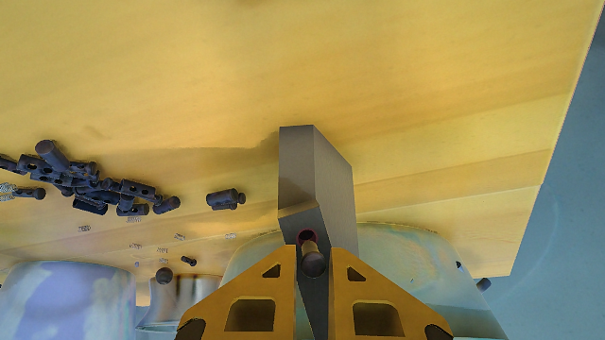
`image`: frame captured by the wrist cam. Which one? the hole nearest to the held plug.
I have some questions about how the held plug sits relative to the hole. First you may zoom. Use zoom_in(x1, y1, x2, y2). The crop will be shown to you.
zoom_in(260, 190, 360, 290)
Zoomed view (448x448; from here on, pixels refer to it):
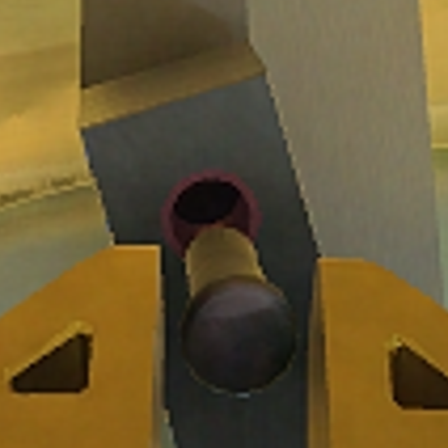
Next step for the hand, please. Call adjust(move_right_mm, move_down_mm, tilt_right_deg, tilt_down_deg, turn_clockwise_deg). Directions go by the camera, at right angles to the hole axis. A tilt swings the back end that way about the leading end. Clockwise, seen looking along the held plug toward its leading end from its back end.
adjust(0.2, 0.2, 0, -1, 0)
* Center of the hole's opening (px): x=210, y=218
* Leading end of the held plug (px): x=220, y=260
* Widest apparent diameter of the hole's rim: 81 px
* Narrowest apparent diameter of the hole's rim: 78 px
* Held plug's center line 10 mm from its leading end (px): x=231, y=305
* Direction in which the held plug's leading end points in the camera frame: [-0.06, -0.09, 0.99]
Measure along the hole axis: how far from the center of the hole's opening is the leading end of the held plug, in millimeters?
Can't tell exactly when looking along the axis: about 9 to 23 mm. A side view would settle it.
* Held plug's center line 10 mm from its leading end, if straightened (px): x=231, y=301
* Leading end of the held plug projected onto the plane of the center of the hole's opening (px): x=208, y=216
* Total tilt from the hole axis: 1.2°
